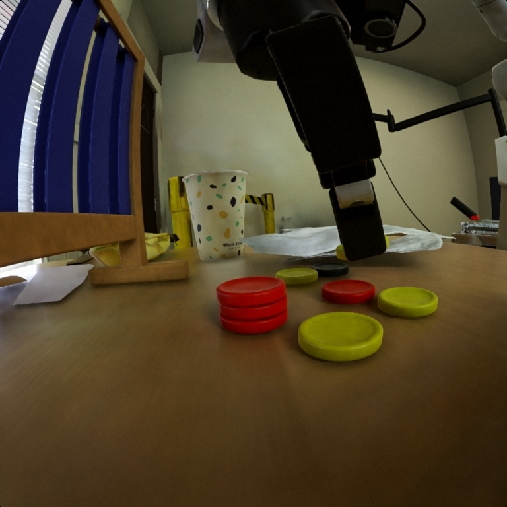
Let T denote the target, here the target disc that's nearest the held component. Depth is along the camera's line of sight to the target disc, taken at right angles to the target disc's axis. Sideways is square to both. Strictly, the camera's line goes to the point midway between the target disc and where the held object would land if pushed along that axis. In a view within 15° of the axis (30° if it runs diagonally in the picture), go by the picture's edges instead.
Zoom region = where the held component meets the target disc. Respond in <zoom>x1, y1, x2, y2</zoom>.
<zoom>290, 190, 440, 340</zoom>
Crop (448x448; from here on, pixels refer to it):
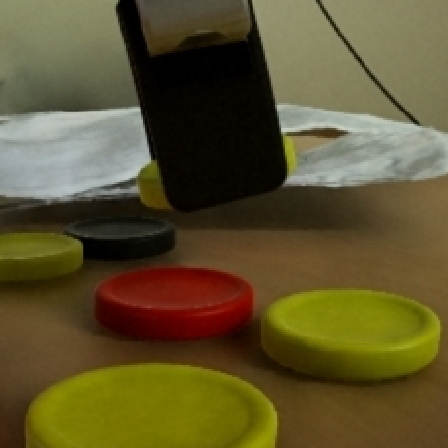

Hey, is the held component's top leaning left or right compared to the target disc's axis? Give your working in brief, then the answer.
Leading end at [218, 182]
10 mm back along its center line: [207, 133]
If it were straight, that would be at [217, 131]
The difference has a component of 10.4 px left
At about 5.06 px/mm, that's 10.4 / 5.06 = 2.1 mm
Its top leans asin(2.1 / 10) = 12° that way, so its leading end points right
=> left

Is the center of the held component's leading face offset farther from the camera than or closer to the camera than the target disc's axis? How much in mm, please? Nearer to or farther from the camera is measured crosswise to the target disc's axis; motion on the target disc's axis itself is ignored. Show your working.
Leading end at [218, 182], target disc at [174, 286]
Gap along the axis ≈ 19.0 mm
Pushed straight on, it lands at [218, 278]
Its miss has a component of 8.0 px farther from the camera
Scale that way ≈ 1.38 px/mm
Offset = 8.0 / 1.38 = 5.8 mm
=> 5.8 mm farther

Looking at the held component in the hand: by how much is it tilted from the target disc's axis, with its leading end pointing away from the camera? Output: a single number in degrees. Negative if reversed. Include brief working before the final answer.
If it were straight, the held component would be seen about 82° from end-on
It's seen about 76° from end-on
Its top leans 82 - 76 = 6° closer to the camera, so its leading end points farther from the camera
=> +6

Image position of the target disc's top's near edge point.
[170, 312]

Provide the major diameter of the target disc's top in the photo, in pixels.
161

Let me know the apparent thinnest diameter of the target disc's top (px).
46

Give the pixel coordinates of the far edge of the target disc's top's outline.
[176, 265]

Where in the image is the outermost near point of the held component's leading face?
[223, 204]

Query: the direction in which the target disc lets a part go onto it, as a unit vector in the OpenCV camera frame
[0.08, 0.99, 0.13]

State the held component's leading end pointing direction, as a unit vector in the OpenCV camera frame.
[0.30, 0.94, 0.13]

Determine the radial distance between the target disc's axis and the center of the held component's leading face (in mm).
10.6
